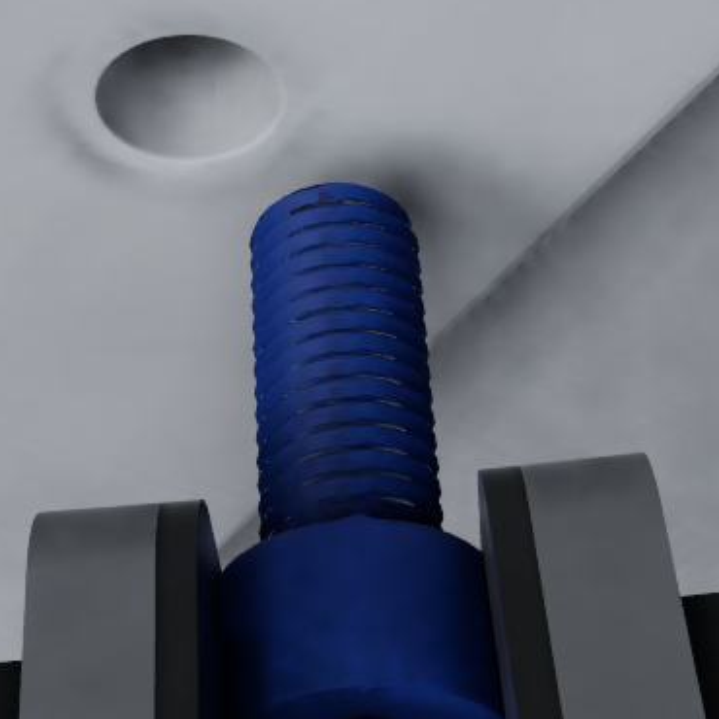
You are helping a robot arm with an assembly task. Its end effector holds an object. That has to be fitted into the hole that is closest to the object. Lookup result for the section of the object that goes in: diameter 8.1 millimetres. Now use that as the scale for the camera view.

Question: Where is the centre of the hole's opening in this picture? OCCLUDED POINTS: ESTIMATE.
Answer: (189, 101)
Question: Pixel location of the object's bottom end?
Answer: (333, 237)
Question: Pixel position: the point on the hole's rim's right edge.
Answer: (281, 100)
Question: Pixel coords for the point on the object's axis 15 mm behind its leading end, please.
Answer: (349, 495)
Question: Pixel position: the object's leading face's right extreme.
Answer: (417, 235)
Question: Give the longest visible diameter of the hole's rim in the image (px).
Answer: 183
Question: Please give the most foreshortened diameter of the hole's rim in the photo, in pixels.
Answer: 123
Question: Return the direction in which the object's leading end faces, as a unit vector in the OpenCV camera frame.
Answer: [-0.03, -0.76, 0.65]
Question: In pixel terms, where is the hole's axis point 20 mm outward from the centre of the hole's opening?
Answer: (186, 443)
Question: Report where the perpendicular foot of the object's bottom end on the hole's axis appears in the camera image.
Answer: (188, 185)
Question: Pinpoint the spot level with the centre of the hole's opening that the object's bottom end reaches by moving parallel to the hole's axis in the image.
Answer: (329, 154)
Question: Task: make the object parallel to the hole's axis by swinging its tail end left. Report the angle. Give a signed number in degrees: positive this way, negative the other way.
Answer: 1
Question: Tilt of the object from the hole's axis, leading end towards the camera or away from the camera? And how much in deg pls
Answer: 1° away
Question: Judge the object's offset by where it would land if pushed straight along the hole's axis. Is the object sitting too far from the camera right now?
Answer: Yes
